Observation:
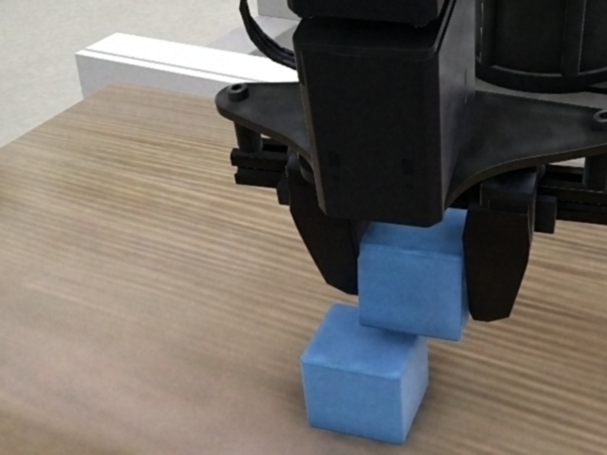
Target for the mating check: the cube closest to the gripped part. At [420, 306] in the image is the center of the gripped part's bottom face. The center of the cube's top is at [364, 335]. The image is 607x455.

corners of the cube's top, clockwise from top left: [332, 299], [427, 315], [399, 376], [298, 357]
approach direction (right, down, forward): [0.07, 0.86, 0.51]
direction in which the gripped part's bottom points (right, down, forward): [0.05, 0.87, 0.48]
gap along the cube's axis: 0.43 cm
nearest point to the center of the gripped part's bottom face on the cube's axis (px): [363, 323]
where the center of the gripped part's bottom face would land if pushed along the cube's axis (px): [420, 318]

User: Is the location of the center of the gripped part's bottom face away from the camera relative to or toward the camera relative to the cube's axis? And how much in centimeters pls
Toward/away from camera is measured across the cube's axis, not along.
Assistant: away, 0.77 cm

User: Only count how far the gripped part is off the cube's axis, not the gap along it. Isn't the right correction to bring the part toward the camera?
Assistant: Yes

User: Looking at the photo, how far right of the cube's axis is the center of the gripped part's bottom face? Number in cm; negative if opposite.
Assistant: 1.64

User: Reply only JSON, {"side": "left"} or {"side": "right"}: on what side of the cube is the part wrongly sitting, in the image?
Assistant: {"side": "right"}

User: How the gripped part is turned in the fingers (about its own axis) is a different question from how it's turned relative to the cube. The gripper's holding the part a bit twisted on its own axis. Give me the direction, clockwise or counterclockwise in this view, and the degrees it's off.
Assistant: Clockwise, 3°

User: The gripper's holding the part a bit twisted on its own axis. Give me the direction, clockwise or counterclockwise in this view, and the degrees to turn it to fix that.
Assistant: Counterclockwise, 3°

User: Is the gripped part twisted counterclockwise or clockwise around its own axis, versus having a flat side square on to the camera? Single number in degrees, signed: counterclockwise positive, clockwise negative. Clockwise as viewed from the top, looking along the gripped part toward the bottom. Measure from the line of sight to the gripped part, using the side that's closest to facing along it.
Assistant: -14

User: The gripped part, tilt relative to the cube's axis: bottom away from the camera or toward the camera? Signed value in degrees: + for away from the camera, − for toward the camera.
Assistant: -2

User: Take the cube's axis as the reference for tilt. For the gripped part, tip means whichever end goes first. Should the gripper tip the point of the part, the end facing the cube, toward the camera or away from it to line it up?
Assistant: Away from it
